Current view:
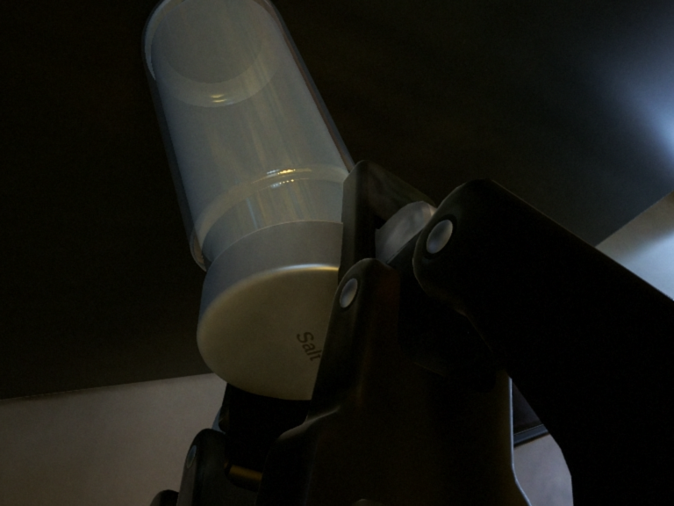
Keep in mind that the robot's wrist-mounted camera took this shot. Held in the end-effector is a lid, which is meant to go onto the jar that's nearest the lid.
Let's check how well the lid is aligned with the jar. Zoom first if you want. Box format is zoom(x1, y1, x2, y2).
zoom(130, 70, 470, 410)
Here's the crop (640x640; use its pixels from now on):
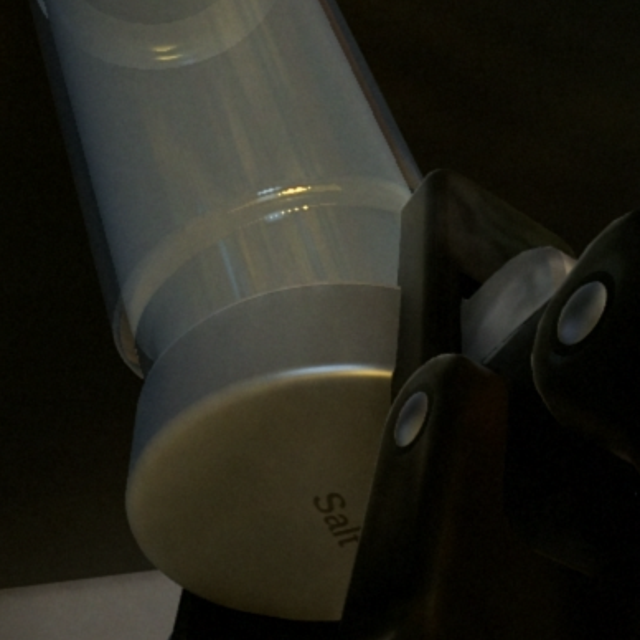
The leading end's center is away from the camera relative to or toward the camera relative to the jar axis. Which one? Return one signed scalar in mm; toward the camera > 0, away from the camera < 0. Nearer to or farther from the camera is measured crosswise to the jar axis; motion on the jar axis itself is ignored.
+0.3
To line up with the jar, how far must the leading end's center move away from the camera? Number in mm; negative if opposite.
+0.3
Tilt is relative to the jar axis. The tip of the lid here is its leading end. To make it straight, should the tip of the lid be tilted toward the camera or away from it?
The tip should be tilted 17° toward the camera.
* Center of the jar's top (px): (294, 313)
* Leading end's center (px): (333, 424)
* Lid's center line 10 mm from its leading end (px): (338, 494)
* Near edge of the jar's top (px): (257, 212)
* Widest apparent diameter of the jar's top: 340 px
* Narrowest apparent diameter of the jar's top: 183 px
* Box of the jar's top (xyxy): [123, 196, 449, 405]
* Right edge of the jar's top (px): (451, 256)
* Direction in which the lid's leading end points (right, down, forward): [-0.09, -0.70, 0.71]
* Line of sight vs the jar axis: 58°
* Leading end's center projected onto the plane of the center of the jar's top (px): (292, 312)
